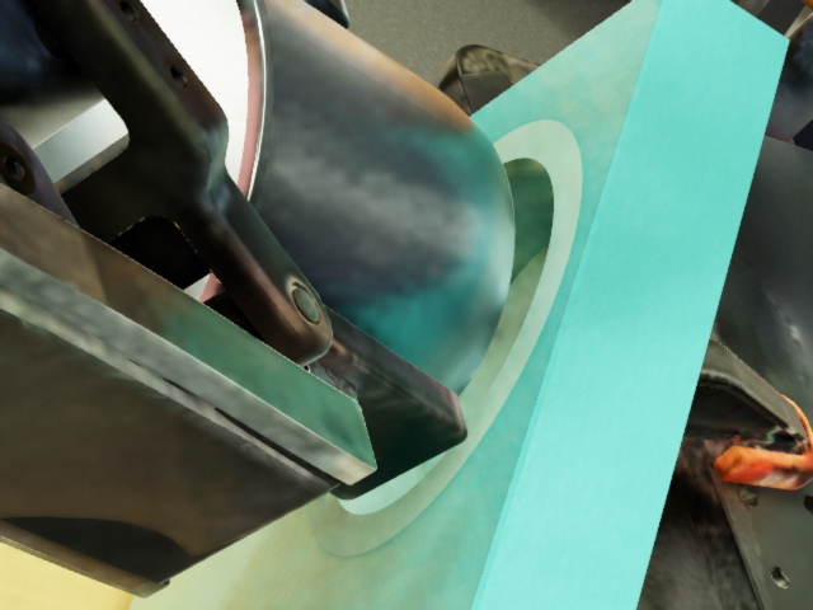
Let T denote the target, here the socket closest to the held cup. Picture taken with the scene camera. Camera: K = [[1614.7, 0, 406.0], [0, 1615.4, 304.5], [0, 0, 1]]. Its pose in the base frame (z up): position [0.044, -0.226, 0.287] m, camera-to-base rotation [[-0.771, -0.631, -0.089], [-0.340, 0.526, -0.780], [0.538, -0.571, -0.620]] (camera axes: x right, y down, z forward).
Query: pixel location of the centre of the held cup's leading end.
(401, 278)

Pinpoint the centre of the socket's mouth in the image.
(436, 332)

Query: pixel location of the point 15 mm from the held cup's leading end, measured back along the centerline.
(328, 257)

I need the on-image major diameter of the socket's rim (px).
398

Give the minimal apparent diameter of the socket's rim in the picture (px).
133

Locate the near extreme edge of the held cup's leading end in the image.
(506, 320)

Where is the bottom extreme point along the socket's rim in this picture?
(341, 506)

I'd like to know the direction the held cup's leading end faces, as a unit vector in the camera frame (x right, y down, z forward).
[0.77, 0.22, 0.60]

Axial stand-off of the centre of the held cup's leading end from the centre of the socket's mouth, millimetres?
11.6 mm

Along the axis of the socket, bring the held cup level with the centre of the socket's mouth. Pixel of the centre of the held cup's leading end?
(459, 310)

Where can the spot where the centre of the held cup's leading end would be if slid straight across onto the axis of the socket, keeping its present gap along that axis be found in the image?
(378, 301)

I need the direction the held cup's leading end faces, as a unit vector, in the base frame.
[-0.78, -0.62, -0.08]

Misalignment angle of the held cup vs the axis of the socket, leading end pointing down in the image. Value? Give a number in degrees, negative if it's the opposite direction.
-10

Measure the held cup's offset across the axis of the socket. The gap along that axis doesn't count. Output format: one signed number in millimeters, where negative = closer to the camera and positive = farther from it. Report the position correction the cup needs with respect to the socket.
5.2

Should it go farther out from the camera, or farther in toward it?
Farther out from the camera, 5.2 mm.

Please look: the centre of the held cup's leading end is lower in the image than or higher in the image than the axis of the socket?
higher

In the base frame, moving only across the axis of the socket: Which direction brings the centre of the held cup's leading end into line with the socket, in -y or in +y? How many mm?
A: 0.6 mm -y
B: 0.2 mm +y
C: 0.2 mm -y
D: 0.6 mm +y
A

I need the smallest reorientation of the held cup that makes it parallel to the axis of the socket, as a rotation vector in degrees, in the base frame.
[-1, 5, -21]

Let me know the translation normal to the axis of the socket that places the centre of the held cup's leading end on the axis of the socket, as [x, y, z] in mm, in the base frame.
[0.2, -0.6, -7.3]

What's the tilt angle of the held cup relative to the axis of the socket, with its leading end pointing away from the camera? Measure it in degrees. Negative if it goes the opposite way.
+20

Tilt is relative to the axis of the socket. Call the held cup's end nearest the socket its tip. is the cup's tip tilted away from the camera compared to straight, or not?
yes
